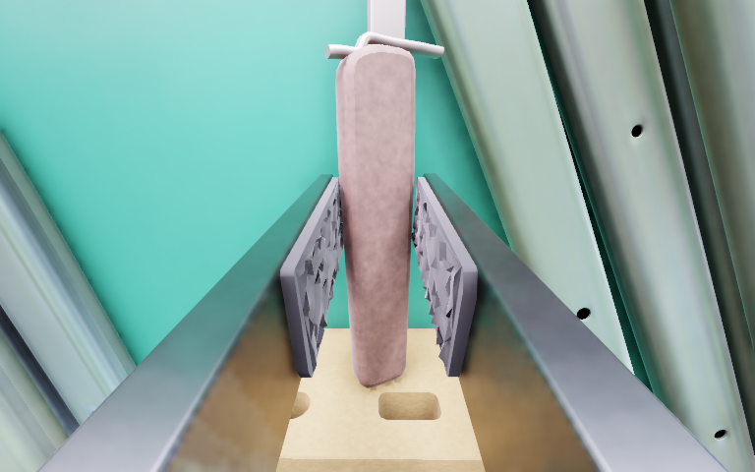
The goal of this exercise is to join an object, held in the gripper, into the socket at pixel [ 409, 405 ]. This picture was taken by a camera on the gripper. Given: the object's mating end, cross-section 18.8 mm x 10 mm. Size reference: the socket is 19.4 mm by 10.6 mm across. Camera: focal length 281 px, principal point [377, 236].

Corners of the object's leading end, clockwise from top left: [354, 375], [392, 362], [404, 378], [364, 393]
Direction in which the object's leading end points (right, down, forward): [0.01, 0.97, 0.25]
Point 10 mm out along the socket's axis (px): [409, 378]
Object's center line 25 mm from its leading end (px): [379, 314]
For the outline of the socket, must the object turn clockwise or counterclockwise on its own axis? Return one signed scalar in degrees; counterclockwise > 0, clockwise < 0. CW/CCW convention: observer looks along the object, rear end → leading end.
-26
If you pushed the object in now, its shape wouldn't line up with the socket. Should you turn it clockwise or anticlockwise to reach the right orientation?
Turn it clockwise.
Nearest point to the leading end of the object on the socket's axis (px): [409, 404]
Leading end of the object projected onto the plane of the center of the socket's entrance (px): [379, 377]
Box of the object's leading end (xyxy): [354, 362, 404, 393]
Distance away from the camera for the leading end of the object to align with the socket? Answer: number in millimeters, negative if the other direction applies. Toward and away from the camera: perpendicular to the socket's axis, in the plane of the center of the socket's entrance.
-11
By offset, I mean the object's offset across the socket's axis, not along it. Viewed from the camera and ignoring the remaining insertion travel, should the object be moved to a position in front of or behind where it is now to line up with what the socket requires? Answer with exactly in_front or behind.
in_front
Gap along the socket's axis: 0 mm
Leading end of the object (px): [379, 376]
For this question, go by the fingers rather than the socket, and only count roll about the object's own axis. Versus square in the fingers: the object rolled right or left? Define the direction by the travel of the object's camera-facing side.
Right
